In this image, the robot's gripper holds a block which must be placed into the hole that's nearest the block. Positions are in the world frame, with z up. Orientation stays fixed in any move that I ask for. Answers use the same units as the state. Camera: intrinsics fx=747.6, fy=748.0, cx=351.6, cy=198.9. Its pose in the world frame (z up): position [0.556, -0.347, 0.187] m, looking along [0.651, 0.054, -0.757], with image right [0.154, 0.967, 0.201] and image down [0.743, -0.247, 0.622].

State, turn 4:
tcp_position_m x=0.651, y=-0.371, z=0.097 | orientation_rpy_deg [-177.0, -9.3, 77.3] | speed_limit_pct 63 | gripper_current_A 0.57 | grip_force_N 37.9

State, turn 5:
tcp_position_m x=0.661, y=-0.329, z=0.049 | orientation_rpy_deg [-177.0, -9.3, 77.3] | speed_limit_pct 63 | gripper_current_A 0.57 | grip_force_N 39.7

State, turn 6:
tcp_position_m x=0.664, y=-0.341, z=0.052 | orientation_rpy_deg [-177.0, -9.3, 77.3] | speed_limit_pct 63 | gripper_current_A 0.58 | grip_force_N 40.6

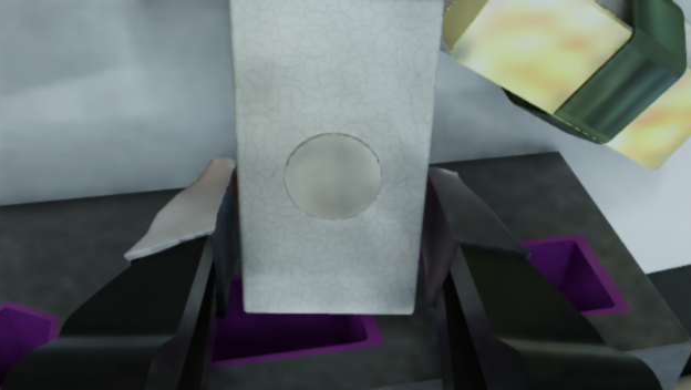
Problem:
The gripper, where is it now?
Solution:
x=0.664, y=-0.341, z=0.052
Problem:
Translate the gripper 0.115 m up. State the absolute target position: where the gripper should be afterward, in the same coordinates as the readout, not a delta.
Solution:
x=0.664, y=-0.341, z=0.167
